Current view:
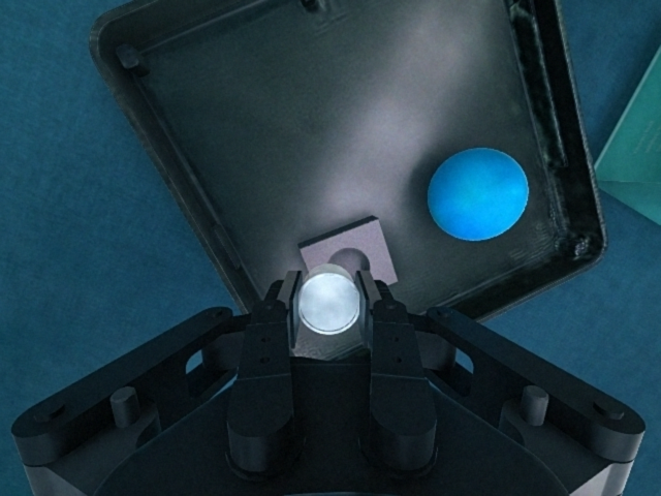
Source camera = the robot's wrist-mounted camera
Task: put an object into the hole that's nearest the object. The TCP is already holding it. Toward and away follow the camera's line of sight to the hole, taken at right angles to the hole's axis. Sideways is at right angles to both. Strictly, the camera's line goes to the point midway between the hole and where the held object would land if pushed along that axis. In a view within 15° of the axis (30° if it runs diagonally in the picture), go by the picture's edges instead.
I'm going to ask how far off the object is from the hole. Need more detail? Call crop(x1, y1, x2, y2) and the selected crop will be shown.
crop(230, 150, 450, 370)
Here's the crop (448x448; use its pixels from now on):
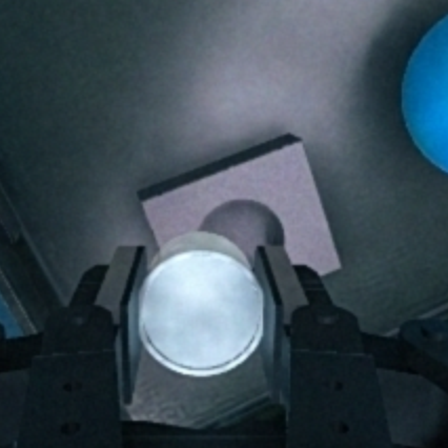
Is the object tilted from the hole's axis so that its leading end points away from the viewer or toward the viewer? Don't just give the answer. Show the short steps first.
Leading end at x=199, y=282
20 mm back along its center line: x=200, y=308
If it were straight, that would be at x=213, y=312
The difference has a component of 9.0 px toward the viewer
At about 3.96 px/mm, that's 9.0 / 3.96 = 2.3 mm
Its tail end leans asin(2.3 / 20) = 7° that way, so its leading end points away from the viewer
Answer: Away
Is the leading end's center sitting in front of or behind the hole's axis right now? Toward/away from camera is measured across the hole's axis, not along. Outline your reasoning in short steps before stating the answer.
Leading end at x=199, y=282, hole at x=240, y=243
Gap along the axis ≈ 65.3 mm
Pushed straight in, it lands at x=172, y=219
Its miss has a component of 55.8 px toward the viewer
Scale that way ≈ 2.57 px/mm
Offset = 55.8 / 2.57 = 21.7 mm
Answer: In front
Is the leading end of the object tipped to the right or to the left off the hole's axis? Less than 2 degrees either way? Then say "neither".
Right
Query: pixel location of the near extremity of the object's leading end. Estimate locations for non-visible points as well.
x=173, y=238
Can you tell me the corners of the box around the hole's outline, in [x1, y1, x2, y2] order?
[195, 199, 284, 287]
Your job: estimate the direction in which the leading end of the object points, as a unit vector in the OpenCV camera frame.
[-0.02, -0.18, 0.98]
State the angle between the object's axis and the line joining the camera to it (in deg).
18
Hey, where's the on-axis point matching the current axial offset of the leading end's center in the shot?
x=291, y=313
